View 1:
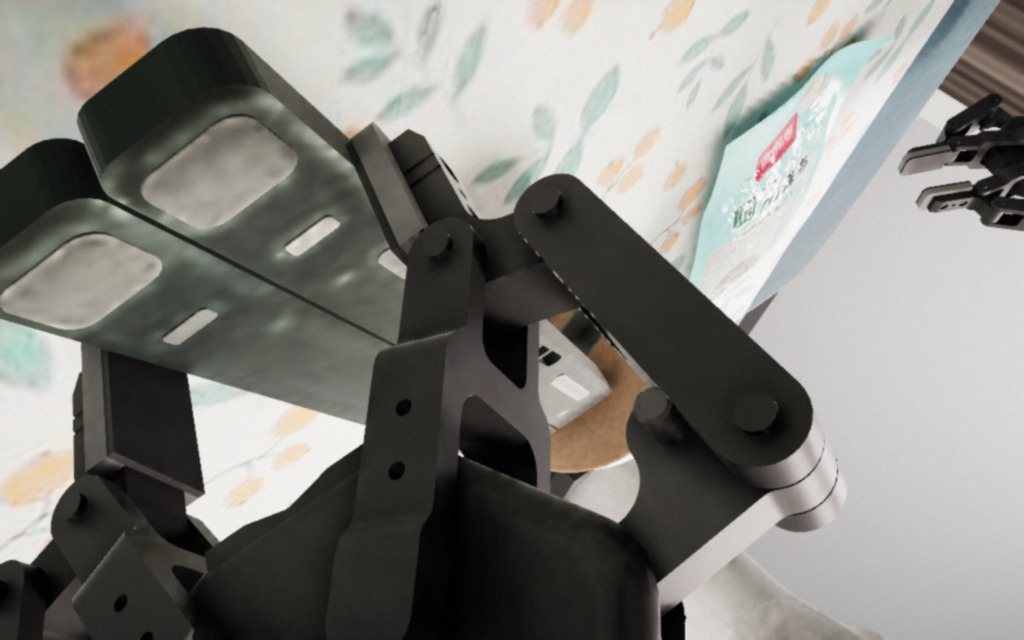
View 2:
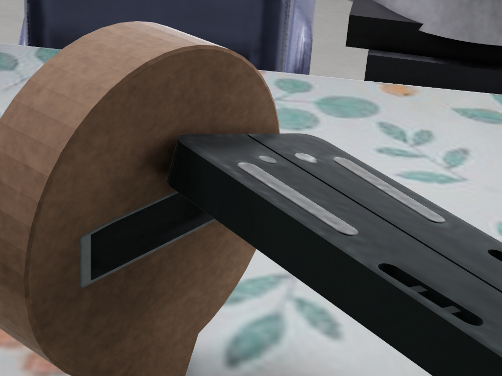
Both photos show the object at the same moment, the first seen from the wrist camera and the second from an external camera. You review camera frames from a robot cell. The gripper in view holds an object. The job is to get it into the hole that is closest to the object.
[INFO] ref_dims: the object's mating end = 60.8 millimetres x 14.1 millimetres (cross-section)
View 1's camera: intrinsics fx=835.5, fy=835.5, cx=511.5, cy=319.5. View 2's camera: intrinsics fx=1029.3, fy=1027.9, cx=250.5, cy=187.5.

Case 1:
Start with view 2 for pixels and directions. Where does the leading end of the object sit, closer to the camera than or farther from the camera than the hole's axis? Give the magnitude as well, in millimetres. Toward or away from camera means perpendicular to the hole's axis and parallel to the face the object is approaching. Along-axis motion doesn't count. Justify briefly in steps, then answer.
View 2: leading end at (239, 154), hole at (168, 219)
View 1: leading end at (551, 416), hole at (564, 353)
Let g be the gap along the axis, d the offset away from view 2's camera, and s the offset downward in view 2
s ≈ -27.2 mm
In view 2 it looks 10.0 mm out along the axis: 0.81 g + 0.59 d + 0.03 s = 10.0
In view 1 it looks 0.1 mm out along the axis: 0.35 g + 0.85 d + 0.4 s = 0.1
Solving: g = 5.6 mm, d = 10.6 mm
Answer: 10.6 mm farther
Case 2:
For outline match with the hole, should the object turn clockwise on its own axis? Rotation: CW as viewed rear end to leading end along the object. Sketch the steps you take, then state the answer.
Across its leading end, its midline runs from (233, 174) to (245, 133)
Matched to the hole, that would run from (237, 173) to (241, 134)
So it's rolled about 13° clockwise
Answer: No
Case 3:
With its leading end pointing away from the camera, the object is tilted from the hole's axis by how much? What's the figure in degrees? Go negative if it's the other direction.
+7
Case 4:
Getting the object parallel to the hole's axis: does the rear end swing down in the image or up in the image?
Up
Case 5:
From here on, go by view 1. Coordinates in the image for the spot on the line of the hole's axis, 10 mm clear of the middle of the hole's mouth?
(556, 352)
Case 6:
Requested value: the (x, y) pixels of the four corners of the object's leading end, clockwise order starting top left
(494, 437), (593, 370), (609, 395), (508, 462)
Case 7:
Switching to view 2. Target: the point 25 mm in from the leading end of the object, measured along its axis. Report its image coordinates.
(293, 189)
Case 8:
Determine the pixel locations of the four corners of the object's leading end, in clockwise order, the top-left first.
(175, 134), (306, 133), (294, 171), (164, 177)
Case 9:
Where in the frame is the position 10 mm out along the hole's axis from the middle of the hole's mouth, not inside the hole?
(193, 232)
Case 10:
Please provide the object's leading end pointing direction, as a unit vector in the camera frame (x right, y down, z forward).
[-0.64, -0.43, 0.63]
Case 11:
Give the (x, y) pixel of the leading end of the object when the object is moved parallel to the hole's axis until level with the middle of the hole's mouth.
(225, 147)
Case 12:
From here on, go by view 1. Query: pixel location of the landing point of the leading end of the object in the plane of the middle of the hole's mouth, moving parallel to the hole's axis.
(555, 416)
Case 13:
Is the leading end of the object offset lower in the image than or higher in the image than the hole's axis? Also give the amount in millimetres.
29.1 mm lower
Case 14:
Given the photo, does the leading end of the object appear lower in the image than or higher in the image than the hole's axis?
Lower
